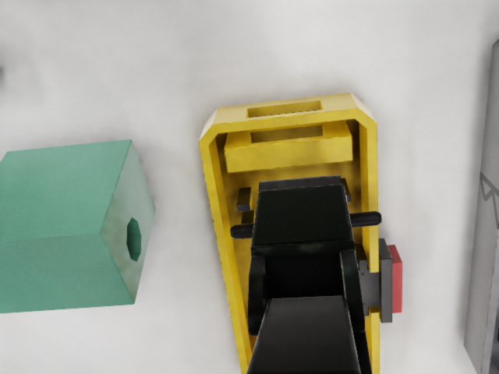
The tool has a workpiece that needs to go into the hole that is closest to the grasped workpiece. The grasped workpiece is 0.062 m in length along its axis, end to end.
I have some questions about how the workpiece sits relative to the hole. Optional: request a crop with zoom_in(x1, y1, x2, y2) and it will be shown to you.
zoom_in(90, 100, 300, 310)
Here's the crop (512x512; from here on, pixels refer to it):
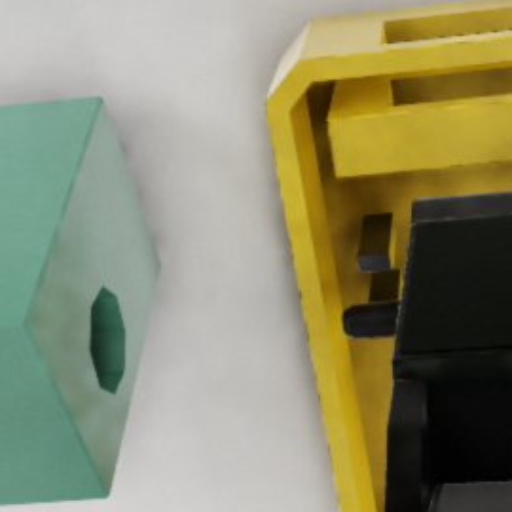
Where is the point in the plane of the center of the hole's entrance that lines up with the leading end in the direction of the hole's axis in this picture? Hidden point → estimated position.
(113, 341)
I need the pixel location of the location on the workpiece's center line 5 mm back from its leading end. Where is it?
(372, 320)
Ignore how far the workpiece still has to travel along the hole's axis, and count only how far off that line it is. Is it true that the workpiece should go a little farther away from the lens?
No
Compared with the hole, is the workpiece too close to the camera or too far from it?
Too far
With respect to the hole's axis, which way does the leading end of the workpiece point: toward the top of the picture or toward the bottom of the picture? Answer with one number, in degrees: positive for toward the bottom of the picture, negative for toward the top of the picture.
1.0
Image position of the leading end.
(343, 322)
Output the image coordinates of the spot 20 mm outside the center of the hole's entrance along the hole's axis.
(221, 331)
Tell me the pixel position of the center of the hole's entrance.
(108, 340)
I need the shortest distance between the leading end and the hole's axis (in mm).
2.4
